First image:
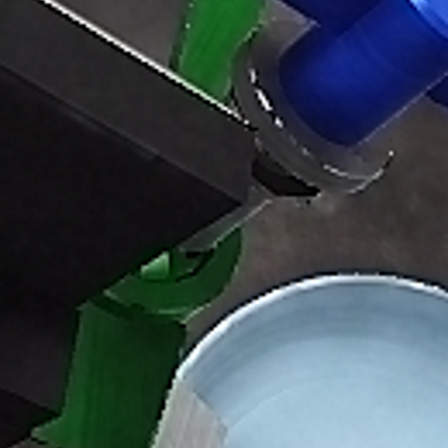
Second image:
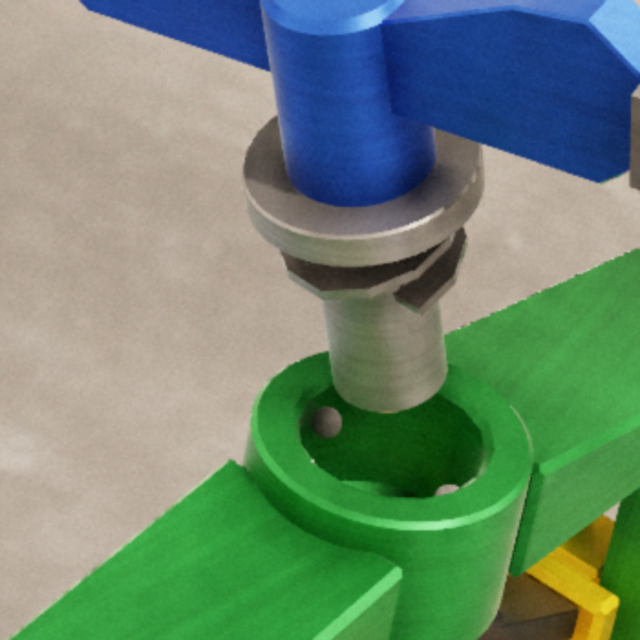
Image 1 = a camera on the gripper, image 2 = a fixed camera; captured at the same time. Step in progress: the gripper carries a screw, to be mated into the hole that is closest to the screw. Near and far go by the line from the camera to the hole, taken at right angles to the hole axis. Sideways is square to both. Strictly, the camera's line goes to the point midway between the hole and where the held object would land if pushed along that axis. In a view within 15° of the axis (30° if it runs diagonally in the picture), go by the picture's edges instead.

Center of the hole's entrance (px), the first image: (150, 211)
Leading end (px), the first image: (176, 218)
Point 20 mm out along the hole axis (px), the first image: (217, 150)
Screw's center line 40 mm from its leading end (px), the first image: (376, 52)
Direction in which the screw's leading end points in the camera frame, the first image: [-0.67, 0.58, 0.46]
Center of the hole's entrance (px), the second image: (393, 432)
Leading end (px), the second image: (391, 383)
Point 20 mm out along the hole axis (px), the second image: (424, 279)
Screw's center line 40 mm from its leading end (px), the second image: (350, 81)
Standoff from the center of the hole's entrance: 4.1 mm
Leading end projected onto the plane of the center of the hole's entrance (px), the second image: (385, 413)
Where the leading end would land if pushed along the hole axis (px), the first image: (163, 230)

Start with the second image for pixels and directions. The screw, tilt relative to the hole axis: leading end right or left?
Right

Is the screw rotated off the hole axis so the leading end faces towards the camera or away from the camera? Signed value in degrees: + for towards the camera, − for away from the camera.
-7

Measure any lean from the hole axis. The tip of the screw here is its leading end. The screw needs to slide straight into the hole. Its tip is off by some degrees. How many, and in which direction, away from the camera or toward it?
7 degrees, away from the camera.

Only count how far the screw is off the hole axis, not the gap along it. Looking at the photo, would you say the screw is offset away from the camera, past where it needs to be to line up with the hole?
Yes

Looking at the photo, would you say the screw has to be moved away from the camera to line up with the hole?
No
